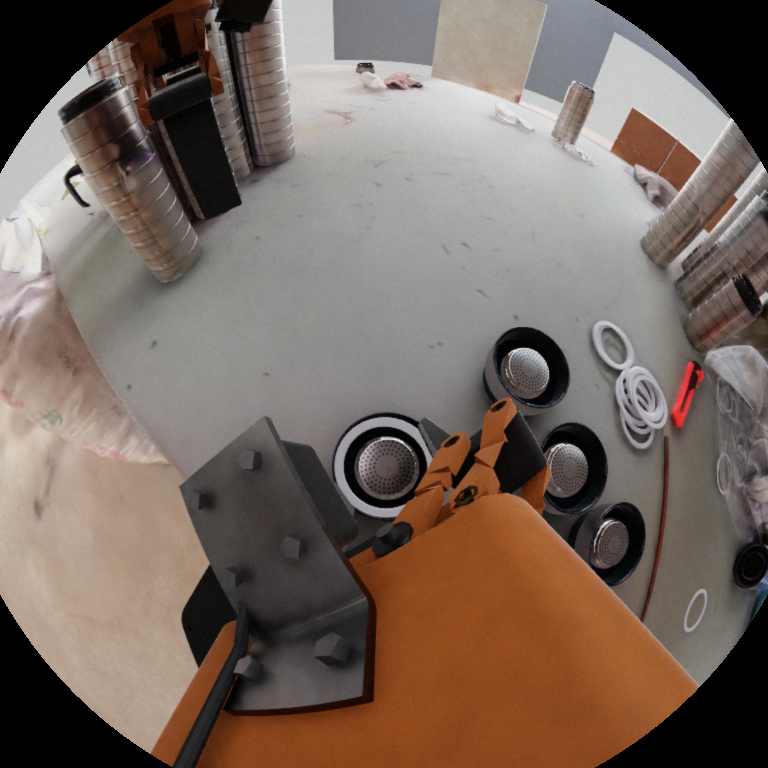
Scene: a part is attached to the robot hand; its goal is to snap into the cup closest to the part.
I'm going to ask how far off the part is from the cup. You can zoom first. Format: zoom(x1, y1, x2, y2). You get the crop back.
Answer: zoom(240, 360, 470, 590)
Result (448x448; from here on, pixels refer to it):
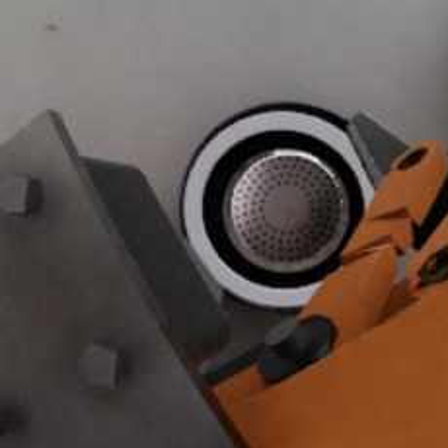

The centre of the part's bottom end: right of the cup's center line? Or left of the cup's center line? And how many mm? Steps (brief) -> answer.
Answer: Bottom at [282, 211], cup at [288, 205]
Gap along the axis ≈ 9.9 mm
Pushed straight in, it lands at [280, 213]
Its miss has a component of 7.8 px left
Scale that way ≈ 3.23 px/mm
Offset = 7.8 / 3.23 = 2.4 mm
Answer: 2.4 mm left

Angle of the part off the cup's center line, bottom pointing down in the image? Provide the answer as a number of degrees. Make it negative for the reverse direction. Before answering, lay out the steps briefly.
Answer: Bottom at [282, 211]
10 mm back along its center line: [277, 217]
If it were straight, that would be at [283, 208]
The difference has a component of 9.4 px down in the image
At about 3.56 px/mm, that's 9.4 / 3.56 = 2.6 mm
Its top leans asin(2.6 / 10) = 15° that way, so its bottom points up in the image
Answer: -15

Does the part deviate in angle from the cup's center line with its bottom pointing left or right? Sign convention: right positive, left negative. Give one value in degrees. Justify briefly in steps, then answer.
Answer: Bottom at [282, 211]
10 mm back along its center line: [277, 217]
If it were straight, that would be at [283, 208]
The difference has a component of 5.9 px left
At about 3.62 px/mm, that's 5.9 / 3.62 = 1.6 mm
Its top leans asin(1.6 / 10) = 9° that way, so its bottom points right
Answer: 9

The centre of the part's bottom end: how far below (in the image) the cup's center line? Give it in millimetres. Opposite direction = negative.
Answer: 2.6

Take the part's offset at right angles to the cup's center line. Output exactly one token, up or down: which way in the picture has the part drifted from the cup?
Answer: down
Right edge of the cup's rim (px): [391, 204]
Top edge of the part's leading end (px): [278, 111]
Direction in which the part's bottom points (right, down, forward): [0.13, 0.10, 0.99]
